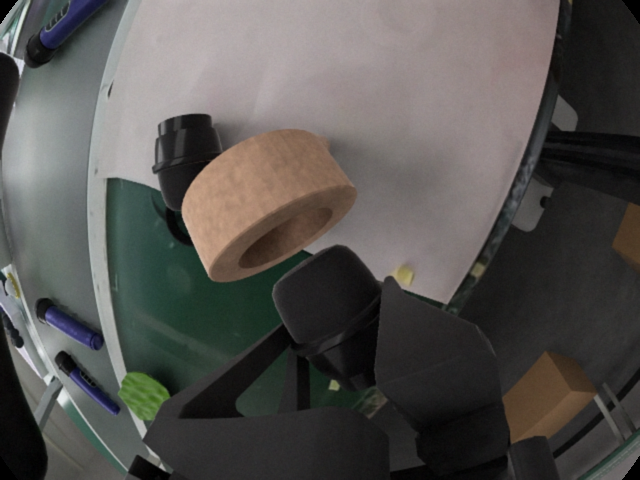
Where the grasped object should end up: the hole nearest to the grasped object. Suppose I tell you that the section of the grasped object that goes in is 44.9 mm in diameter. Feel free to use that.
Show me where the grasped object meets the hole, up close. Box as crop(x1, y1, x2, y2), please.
crop(160, 180, 430, 450)
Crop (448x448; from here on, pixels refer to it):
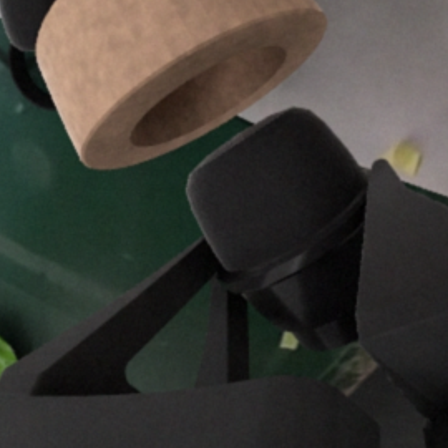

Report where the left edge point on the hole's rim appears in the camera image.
(134, 146)

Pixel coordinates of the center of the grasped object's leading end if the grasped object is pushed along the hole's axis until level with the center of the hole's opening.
(212, 93)

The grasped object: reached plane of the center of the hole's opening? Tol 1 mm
No

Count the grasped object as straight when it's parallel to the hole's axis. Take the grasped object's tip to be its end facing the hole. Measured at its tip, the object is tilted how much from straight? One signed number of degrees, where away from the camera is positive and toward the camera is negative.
-9°

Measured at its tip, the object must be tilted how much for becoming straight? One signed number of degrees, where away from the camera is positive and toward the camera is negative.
+9°

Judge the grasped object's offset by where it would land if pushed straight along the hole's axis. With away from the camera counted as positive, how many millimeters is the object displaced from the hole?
-5 mm

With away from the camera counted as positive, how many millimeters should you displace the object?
5 mm

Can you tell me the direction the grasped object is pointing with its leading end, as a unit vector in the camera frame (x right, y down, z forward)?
[-0.55, -0.83, 0.04]

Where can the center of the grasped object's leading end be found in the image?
(237, 134)

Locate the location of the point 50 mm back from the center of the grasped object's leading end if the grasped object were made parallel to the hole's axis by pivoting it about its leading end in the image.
(336, 293)

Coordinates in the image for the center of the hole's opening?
(210, 99)

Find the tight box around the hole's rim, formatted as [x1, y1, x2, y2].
[130, 45, 286, 147]

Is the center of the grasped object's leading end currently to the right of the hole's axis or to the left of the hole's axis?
Right

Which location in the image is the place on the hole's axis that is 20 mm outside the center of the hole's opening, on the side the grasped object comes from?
(247, 160)

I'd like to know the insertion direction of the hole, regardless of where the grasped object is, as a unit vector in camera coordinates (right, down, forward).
[-0.52, -0.83, 0.19]

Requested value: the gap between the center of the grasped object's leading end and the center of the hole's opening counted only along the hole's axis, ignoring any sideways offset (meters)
0.013 m

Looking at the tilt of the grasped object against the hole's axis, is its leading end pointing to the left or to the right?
Left
